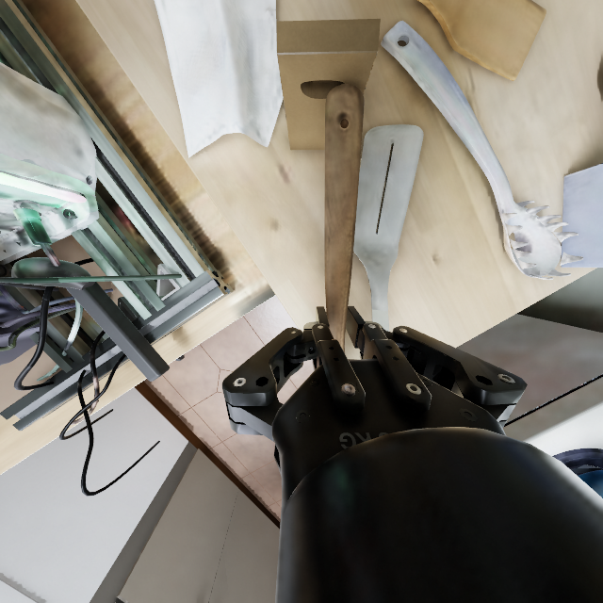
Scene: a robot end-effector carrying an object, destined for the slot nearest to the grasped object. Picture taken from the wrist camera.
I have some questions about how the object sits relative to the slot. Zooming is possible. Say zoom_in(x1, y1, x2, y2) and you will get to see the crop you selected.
zoom_in(230, 10, 430, 210)
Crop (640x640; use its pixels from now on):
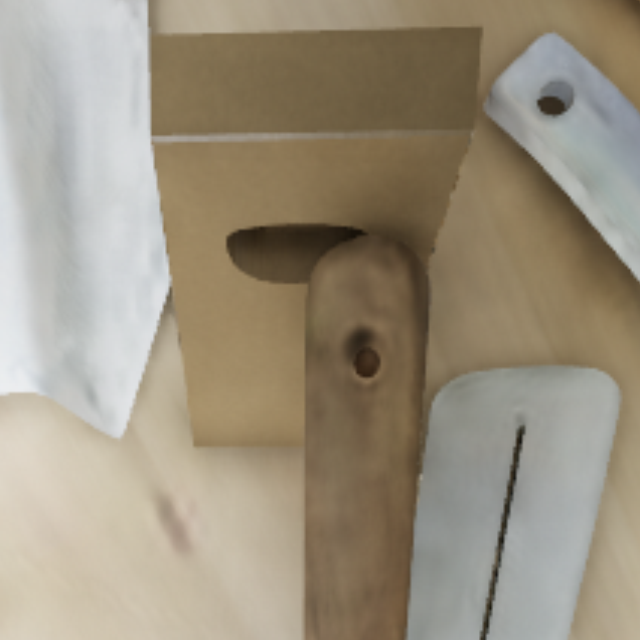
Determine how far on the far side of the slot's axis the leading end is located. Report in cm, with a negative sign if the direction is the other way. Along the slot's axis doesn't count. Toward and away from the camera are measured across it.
-0.04
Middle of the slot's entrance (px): x=295, y=255
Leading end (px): x=367, y=256
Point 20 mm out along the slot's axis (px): x=293, y=357
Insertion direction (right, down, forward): [0.01, -0.98, -0.19]
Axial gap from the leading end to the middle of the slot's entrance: 0.22 cm
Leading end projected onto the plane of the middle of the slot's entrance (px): x=368, y=245
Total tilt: 1 degree
